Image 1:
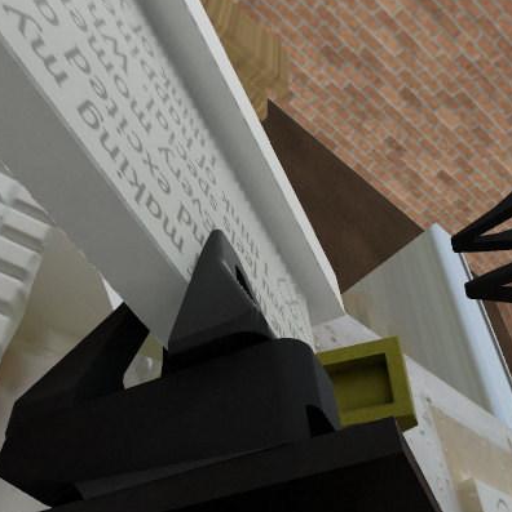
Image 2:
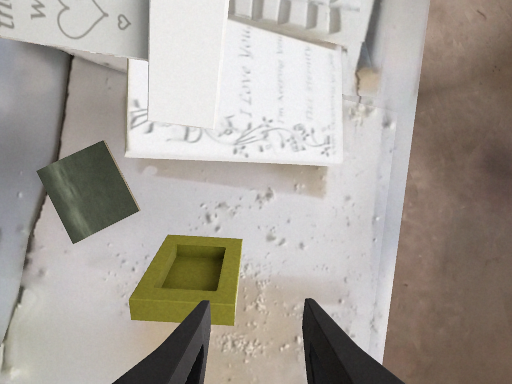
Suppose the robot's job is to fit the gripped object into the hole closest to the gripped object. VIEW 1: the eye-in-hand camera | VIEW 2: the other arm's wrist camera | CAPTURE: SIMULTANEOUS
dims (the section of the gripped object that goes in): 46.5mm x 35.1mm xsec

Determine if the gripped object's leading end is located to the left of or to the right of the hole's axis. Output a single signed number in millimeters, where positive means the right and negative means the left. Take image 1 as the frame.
-2.9
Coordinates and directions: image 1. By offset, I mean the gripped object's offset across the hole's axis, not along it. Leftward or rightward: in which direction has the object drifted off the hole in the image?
Leftward
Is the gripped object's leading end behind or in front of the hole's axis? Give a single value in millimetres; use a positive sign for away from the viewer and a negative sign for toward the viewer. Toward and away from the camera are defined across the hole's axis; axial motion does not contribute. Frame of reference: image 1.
-1.7
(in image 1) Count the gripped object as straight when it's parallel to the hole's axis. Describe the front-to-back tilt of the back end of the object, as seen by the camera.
Leaning away from the camera
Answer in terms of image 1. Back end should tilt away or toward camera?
toward
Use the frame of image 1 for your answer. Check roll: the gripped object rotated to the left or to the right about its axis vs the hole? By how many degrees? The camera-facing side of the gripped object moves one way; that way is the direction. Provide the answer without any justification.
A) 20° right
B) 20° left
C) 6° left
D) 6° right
D
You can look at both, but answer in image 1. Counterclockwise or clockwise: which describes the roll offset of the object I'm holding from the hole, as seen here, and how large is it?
Counterclockwise, 6°.
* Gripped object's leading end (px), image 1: (303, 308)
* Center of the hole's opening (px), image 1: (353, 383)
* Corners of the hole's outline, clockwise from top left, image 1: (316, 366), (385, 352), (394, 402), (321, 415)
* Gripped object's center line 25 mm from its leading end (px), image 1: (288, 280)
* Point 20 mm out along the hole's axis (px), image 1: (345, 370)
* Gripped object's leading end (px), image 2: (186, 120)
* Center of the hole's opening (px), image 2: (193, 265)
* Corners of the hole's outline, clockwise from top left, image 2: (175, 244), (226, 247), (216, 291), (153, 287)
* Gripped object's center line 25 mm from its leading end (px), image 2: (189, 76)
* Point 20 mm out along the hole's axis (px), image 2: (193, 241)
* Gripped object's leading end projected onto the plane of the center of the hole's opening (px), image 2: (190, 263)
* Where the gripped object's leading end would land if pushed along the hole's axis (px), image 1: (350, 387)
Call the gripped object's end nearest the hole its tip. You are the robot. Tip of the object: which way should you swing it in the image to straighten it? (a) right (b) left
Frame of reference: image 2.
a
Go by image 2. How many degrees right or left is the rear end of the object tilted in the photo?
5° right.
